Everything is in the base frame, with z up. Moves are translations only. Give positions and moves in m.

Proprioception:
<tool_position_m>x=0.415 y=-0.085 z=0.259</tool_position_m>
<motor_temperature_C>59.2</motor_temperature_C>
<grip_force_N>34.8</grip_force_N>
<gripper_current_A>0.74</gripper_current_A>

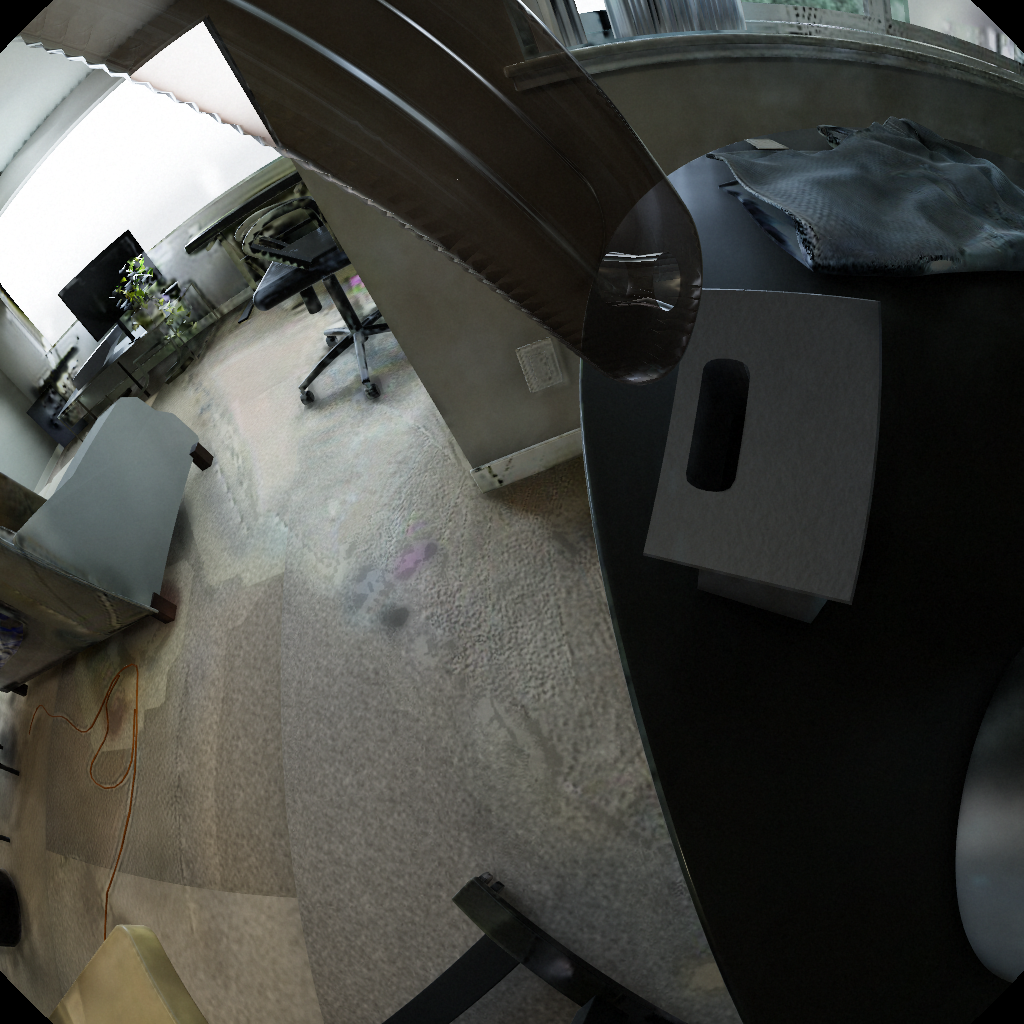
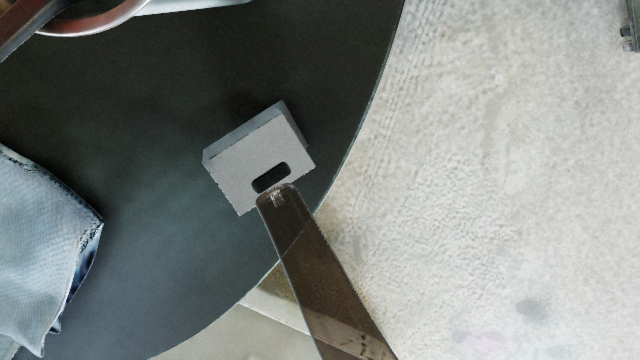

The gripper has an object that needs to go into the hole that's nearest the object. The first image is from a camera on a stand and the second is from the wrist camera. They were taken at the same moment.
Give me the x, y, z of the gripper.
x=0.415 y=-0.085 z=0.259
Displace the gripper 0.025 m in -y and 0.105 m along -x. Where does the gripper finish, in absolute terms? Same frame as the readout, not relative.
x=0.310 y=-0.110 z=0.259
